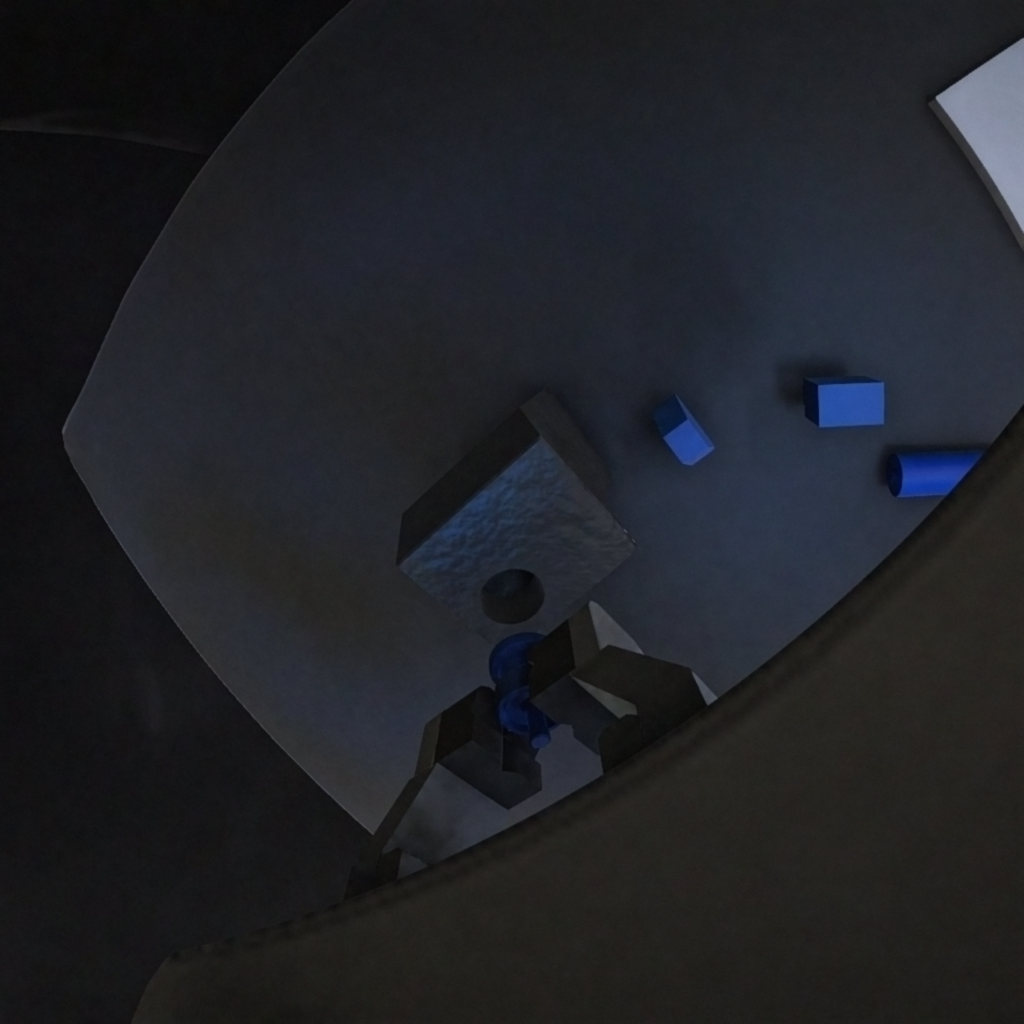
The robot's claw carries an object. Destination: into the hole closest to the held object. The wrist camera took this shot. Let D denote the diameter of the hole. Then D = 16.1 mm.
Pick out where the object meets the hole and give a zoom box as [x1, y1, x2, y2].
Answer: [350, 440, 630, 720]
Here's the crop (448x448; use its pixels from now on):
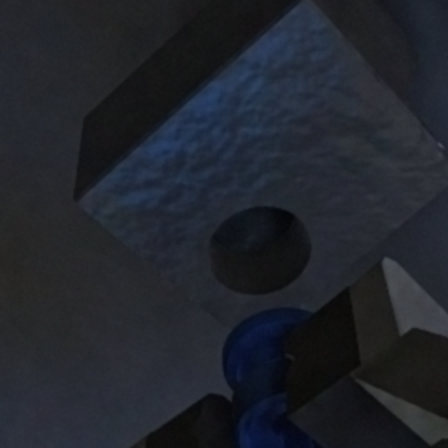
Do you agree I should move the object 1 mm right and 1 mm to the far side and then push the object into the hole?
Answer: No. Tilt the object's tail end 3° right, pivoting on its leading end. Then make that move, and slide it straight in.
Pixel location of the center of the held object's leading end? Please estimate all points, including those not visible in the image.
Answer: (279,350)
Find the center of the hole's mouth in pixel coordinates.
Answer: (259,252)
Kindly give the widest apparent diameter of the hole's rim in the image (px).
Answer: 105 px
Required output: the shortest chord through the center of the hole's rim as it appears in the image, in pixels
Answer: 87 px
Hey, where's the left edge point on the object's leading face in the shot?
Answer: (222,362)
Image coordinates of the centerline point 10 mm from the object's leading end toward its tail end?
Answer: (289,404)
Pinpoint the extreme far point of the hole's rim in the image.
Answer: (270,293)
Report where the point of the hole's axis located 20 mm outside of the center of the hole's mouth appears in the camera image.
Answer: (280,330)
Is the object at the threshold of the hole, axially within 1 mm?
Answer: No
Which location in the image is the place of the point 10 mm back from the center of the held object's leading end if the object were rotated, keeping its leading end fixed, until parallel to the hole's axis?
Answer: (292,402)
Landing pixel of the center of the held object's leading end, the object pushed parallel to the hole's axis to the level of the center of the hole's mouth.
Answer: (253,245)
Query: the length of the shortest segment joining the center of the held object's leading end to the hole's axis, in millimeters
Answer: 2 mm
